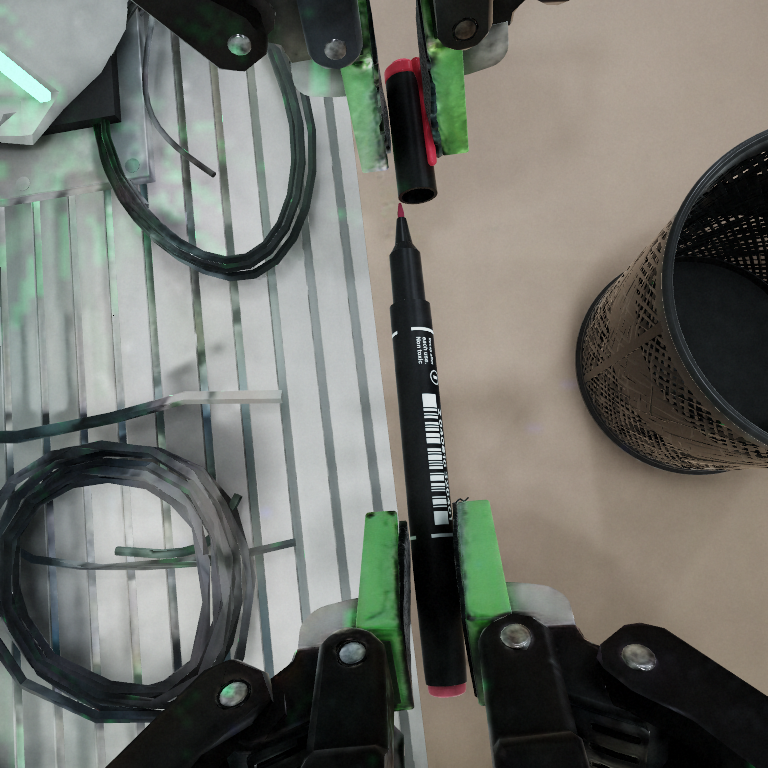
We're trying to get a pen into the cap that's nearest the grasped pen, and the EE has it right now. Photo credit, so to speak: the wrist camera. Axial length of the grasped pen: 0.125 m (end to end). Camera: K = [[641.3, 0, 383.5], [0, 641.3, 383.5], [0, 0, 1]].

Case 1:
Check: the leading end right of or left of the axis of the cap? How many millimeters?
Left, 5.2 mm
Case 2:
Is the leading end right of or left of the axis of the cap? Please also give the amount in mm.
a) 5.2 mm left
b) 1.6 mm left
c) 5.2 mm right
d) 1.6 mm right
a
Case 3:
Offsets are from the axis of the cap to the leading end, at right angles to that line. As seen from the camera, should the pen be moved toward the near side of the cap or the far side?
near
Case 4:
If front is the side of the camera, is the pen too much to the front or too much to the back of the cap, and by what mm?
Too much to the back, 2.2 mm.
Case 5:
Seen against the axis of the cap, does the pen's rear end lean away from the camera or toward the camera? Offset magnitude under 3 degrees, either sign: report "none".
Toward
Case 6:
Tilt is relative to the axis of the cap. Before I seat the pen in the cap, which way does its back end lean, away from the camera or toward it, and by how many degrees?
Toward the camera, by 8 degrees.
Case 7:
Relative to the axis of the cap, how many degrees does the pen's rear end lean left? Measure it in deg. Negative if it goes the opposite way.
1
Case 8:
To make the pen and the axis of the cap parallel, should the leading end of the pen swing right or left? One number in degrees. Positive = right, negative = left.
-1
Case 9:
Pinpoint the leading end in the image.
(399, 203)
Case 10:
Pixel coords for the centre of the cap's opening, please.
(417, 195)
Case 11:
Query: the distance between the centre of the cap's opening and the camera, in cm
18.2 cm
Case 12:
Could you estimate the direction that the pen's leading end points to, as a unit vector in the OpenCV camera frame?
[-0.08, -0.96, 0.27]
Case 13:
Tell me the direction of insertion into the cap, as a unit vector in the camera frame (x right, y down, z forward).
[-0.11, -0.98, 0.14]
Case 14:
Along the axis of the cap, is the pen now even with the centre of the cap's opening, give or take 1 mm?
Yes
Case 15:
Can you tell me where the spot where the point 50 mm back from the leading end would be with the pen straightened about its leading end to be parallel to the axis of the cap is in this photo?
(421, 380)
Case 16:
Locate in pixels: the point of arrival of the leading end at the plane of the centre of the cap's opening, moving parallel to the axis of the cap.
(399, 201)
